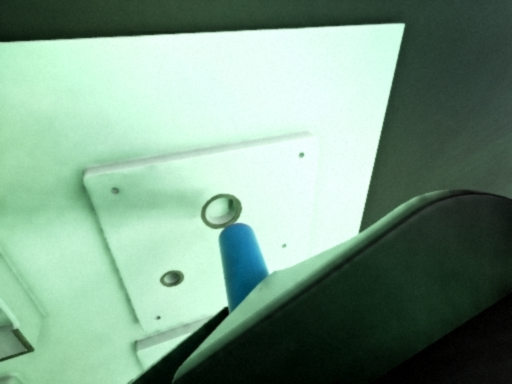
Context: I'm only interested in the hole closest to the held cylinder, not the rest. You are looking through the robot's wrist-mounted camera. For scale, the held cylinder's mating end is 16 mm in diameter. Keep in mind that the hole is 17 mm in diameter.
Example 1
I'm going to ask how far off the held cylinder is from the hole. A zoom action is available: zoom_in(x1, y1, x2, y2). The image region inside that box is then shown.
zoom_in(160, 150, 360, 350)
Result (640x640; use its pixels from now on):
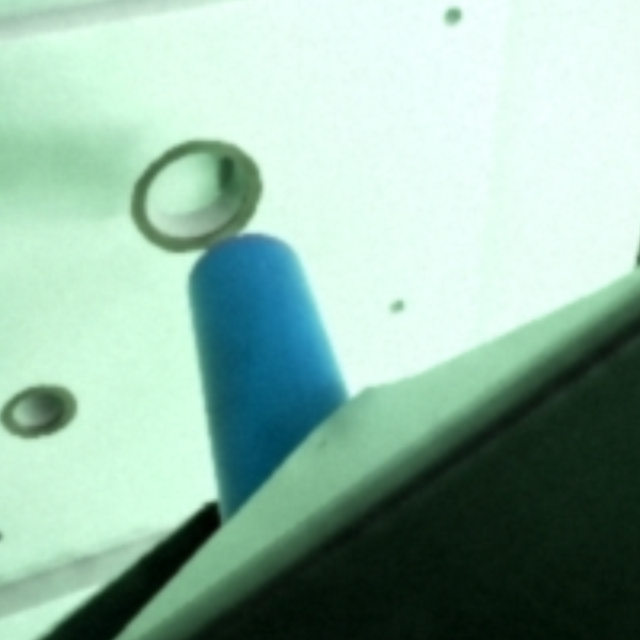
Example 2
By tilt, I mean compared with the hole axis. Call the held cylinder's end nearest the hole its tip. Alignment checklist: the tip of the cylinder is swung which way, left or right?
right
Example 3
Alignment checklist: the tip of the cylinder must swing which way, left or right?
left
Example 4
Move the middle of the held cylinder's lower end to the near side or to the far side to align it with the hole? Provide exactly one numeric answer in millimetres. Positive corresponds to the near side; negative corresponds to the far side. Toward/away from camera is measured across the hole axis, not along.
-5
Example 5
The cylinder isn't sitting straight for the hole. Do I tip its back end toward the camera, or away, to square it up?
Away
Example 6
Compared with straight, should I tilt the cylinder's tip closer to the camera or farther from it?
Closer to the camera.
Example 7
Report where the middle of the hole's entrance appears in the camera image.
(197, 197)
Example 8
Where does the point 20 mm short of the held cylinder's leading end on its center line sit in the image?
(271, 378)
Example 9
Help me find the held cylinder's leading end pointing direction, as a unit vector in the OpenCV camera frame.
[-0.20, -0.42, 0.89]
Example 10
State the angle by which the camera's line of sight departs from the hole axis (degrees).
37.6 deg
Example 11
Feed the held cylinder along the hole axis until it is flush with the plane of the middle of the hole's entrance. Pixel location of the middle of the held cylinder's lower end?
(193, 172)
